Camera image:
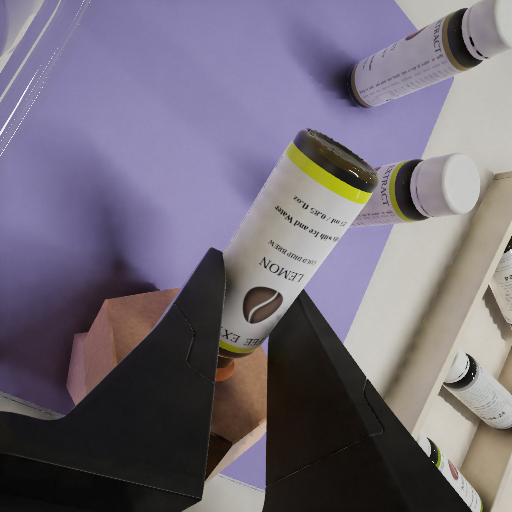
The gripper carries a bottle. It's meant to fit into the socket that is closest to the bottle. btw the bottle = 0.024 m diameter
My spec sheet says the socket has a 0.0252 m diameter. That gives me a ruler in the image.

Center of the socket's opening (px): x=200, y=350
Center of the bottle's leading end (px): x=210, y=347
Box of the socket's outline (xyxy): [164, 323, 234, 381]
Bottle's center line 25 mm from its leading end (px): x=250, y=288
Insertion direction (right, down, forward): [-0.51, 0.79, 0.34]
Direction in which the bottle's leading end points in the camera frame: [-0.49, 0.76, 0.42]
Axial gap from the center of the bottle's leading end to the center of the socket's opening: 6 mm
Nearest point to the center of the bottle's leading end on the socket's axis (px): x=209, y=337
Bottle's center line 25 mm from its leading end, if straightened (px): x=252, y=285
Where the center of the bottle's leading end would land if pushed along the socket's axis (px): x=201, y=361
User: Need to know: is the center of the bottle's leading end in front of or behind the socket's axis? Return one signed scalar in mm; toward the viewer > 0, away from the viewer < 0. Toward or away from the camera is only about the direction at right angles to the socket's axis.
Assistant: 4
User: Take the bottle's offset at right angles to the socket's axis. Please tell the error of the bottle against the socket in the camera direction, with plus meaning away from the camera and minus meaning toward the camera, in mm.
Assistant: -4 mm
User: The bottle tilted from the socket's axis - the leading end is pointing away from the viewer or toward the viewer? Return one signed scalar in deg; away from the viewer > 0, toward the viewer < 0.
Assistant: 5
